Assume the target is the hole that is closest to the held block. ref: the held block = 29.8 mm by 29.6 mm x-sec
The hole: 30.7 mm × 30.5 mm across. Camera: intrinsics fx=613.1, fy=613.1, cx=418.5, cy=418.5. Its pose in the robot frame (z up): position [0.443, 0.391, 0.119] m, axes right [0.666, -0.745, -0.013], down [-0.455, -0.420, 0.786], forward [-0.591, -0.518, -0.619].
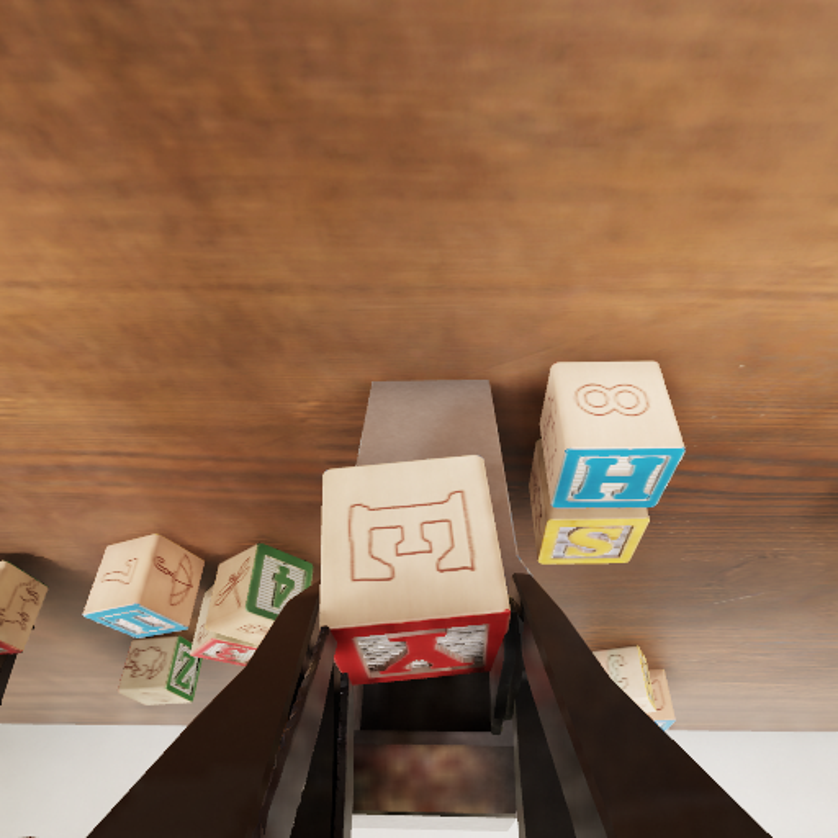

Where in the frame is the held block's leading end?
(418, 603)
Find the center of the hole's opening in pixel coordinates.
(425, 651)
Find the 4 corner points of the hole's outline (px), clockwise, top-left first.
(360, 581), (494, 581), (503, 732), (347, 730)
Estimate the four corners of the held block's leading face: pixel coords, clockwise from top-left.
(346, 544), (479, 531), (502, 671), (347, 686)
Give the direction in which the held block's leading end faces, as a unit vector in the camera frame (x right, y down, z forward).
[0.06, 0.62, 0.78]
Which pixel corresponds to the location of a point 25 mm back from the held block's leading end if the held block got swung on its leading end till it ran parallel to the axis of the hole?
(411, 547)
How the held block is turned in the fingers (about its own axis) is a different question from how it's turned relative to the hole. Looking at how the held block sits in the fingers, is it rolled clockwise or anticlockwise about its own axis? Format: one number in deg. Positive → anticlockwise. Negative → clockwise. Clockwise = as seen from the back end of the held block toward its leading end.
6
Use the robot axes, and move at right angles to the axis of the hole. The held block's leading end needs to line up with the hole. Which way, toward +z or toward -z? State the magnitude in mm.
+z, 6 mm
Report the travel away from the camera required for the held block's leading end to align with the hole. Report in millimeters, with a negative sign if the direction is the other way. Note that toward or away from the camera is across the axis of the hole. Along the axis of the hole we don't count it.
-7
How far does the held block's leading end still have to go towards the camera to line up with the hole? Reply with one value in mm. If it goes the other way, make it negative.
7
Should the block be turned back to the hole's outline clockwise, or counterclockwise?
clockwise
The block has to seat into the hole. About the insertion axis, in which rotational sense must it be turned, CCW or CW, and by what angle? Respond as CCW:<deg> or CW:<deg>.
CW:6
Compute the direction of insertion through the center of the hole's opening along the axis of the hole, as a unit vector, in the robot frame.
[-0.71, -0.70, 0.00]
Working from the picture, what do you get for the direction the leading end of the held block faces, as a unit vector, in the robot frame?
[-0.71, -0.71, 0.01]
